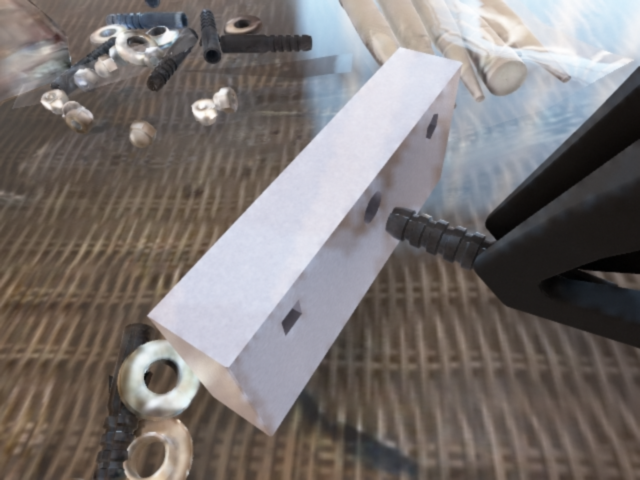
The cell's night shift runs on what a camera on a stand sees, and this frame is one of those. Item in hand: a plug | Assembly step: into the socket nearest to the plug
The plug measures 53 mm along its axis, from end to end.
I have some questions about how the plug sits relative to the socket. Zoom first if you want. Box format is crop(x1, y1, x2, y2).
crop(290, 100, 500, 310)
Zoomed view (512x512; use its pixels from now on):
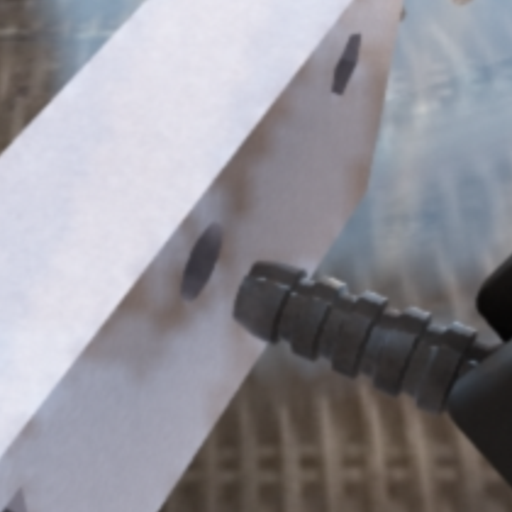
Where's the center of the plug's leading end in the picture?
x=245, y=290
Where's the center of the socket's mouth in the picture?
x=202, y=262
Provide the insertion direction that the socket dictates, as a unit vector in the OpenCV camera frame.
[-0.84, -0.39, 0.38]
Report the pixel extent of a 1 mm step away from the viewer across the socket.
2.7
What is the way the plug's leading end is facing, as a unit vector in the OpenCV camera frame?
[-0.84, -0.38, 0.39]
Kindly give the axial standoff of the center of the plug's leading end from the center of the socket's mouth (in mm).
7 mm
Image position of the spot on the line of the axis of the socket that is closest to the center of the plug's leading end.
x=258, y=285
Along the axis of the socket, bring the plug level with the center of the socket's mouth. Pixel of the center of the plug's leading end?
x=187, y=266
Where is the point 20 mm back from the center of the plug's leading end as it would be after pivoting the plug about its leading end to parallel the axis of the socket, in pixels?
x=421, y=362
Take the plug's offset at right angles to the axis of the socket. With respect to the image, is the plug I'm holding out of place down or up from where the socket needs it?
down
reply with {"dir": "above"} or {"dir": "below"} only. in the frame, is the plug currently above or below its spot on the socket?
{"dir": "below"}
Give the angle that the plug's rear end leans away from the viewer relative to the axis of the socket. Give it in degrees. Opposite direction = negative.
0
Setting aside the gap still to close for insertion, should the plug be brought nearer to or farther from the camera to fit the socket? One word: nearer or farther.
farther
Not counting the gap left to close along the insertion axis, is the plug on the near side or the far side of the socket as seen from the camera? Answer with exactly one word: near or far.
near
